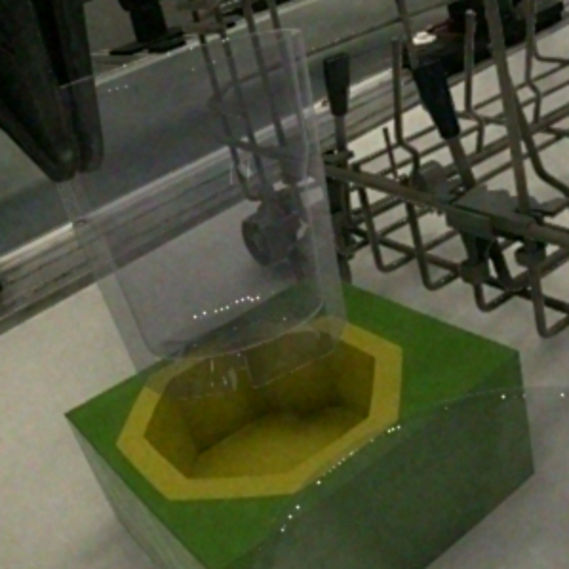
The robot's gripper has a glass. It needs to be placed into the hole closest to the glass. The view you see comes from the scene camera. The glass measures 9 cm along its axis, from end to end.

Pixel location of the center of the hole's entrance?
(259, 398)
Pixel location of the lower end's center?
(245, 354)
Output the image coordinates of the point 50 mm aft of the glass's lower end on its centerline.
(199, 197)
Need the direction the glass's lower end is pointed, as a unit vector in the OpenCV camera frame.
[0.25, 0.96, 0.11]
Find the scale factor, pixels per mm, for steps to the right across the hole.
3.3
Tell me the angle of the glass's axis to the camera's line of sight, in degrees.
73°
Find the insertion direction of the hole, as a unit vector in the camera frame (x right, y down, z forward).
[0.22, 0.91, 0.36]
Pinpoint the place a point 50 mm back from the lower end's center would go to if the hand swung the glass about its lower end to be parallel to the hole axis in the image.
(197, 208)
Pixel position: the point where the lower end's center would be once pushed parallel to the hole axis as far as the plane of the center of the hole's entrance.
(253, 378)
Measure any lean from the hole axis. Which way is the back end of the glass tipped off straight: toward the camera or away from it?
The back end is tipped away from the camera.
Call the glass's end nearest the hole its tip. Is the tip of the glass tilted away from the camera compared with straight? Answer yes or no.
no
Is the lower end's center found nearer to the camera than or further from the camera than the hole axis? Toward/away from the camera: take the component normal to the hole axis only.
further
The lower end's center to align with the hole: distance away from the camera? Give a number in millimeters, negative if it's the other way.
-12
